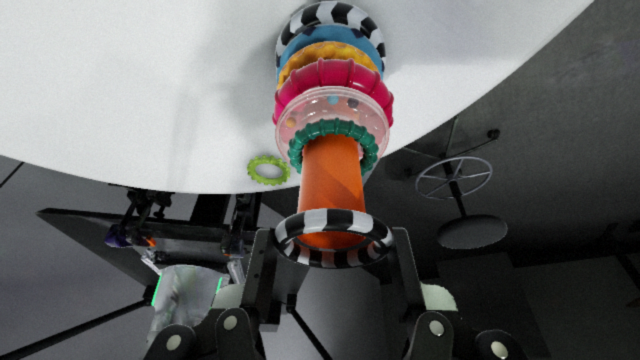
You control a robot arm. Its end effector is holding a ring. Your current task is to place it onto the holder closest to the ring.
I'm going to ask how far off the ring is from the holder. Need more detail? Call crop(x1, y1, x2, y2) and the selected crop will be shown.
crop(260, 160, 420, 320)
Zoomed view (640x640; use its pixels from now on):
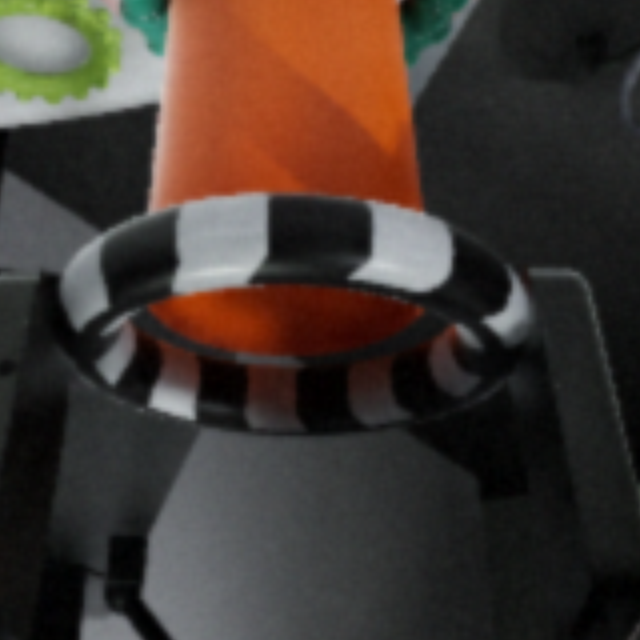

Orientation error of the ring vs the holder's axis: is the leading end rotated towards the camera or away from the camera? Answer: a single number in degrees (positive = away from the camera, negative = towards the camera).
0

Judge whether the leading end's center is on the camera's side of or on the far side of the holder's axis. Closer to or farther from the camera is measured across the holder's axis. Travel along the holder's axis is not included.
Camera's side

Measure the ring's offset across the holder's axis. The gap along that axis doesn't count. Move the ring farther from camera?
Yes

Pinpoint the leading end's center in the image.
(286, 293)

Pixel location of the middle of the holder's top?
(285, 311)

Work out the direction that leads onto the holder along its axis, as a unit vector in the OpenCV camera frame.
[0.02, -0.81, 0.59]

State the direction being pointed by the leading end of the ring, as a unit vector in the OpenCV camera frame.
[0.03, -0.81, 0.59]

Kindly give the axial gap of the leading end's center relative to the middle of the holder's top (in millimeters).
1.5 mm

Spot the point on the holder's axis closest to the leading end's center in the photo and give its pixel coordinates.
(286, 321)

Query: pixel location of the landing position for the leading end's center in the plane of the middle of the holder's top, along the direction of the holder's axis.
(286, 283)
